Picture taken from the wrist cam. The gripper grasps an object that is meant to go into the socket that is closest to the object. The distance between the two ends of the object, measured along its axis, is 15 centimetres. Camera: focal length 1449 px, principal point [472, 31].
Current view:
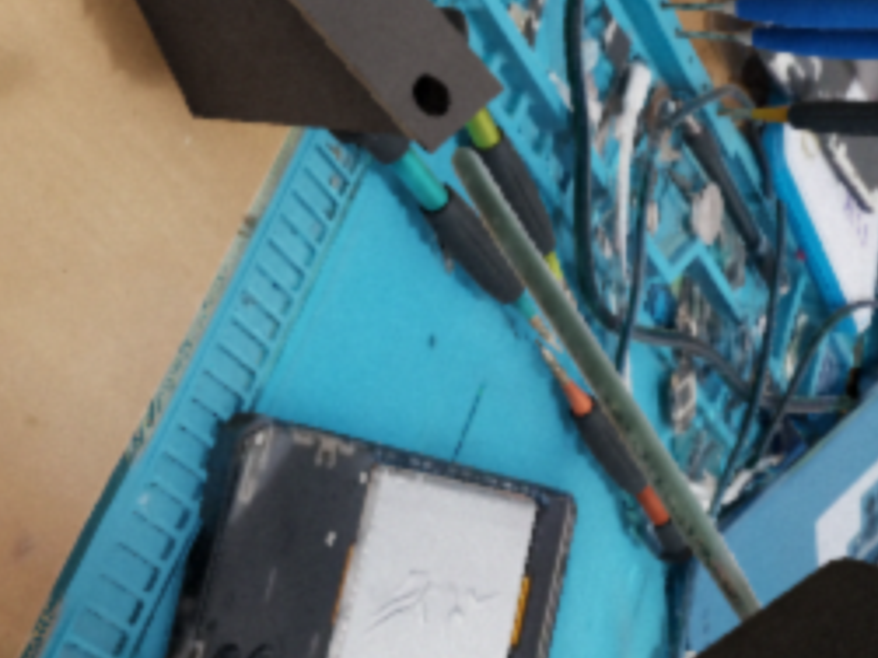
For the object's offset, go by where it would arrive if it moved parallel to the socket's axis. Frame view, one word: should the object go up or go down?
up
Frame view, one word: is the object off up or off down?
down
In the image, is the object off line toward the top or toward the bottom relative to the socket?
Toward the bottom
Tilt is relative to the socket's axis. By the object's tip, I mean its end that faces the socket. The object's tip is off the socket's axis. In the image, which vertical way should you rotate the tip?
Down
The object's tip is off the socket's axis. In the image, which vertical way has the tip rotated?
Up
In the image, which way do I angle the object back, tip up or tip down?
Tip down
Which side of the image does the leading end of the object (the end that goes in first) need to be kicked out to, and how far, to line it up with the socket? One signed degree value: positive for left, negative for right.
-1.5°
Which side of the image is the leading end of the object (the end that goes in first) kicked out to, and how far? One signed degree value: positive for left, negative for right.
1.5°
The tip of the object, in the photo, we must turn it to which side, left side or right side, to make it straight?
right
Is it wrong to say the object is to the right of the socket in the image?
Yes
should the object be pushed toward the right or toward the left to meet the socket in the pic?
toward the right
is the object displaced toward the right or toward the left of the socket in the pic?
toward the left
